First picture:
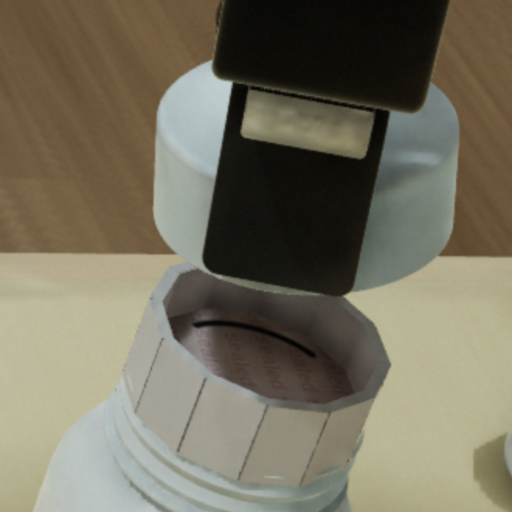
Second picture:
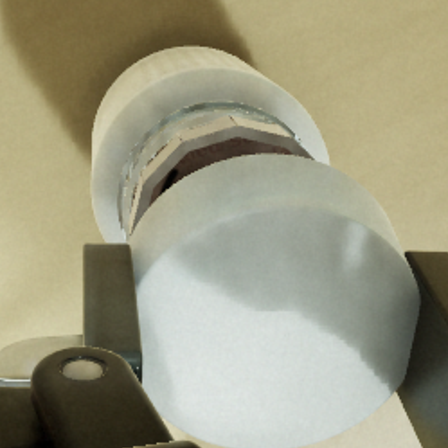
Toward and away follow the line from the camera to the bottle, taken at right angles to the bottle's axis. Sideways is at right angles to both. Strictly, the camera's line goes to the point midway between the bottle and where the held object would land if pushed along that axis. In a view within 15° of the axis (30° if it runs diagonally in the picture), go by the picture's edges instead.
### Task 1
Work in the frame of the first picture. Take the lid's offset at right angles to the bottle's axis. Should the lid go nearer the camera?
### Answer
No
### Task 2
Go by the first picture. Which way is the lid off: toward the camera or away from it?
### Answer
Toward the camera, 0.8 mm.
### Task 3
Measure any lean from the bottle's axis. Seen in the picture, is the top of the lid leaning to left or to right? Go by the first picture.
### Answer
left
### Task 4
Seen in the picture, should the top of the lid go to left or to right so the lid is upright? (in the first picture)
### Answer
right
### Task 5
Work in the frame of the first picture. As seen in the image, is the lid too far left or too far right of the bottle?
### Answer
Too far left
